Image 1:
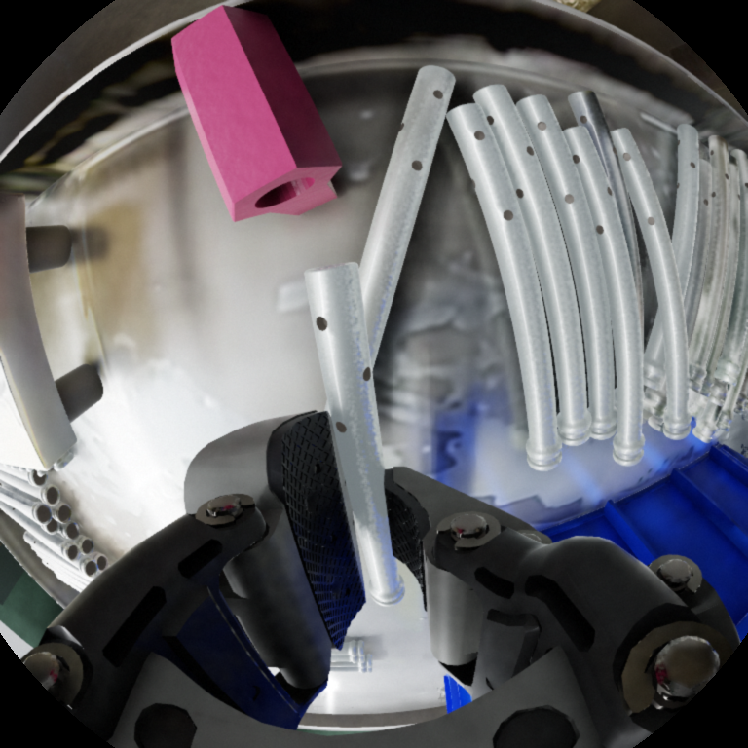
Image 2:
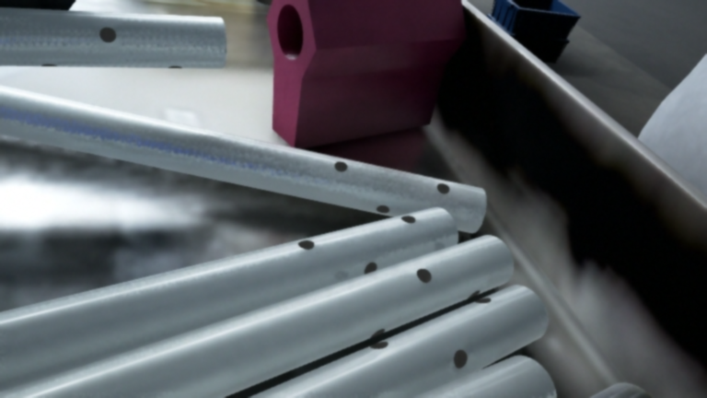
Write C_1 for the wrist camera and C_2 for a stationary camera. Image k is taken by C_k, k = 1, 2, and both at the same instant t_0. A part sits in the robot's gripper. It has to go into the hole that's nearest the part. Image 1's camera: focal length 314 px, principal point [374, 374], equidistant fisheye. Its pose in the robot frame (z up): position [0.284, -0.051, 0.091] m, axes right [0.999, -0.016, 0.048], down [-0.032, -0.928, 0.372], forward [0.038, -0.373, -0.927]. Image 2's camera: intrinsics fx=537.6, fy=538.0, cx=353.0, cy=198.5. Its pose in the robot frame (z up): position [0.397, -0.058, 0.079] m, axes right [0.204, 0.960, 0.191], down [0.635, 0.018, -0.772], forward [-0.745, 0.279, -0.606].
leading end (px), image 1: [330, 265]
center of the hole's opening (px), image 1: [284, 193]
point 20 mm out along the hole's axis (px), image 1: [323, 279]
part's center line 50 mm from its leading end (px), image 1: [362, 462]
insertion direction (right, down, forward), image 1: [-0.38, -0.85, -0.36]
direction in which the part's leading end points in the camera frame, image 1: [-0.12, -0.91, -0.40]
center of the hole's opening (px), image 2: [289, 32]
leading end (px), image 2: [223, 43]
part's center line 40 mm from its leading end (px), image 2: [20, 37]
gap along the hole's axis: 18 mm
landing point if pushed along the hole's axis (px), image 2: [294, 38]
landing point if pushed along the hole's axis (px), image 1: [296, 188]
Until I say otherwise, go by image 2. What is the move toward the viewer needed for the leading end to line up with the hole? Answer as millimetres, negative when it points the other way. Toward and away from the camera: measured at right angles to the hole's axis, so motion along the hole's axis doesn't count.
-2
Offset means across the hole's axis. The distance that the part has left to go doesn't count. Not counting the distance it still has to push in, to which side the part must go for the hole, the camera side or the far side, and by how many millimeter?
To the far side, 2 mm.
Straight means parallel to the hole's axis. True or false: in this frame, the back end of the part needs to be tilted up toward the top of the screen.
False
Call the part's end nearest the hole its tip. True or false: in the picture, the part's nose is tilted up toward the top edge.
False
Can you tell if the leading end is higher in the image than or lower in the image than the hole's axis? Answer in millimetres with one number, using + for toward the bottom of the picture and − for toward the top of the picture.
2
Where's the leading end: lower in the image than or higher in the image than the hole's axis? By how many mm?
lower, 2 mm
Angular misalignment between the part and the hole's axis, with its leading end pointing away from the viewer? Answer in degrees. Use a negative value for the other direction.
-15
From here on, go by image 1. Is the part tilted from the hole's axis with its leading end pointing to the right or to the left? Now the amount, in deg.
right, 15°
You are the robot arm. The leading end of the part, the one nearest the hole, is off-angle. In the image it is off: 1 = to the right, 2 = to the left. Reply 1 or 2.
1
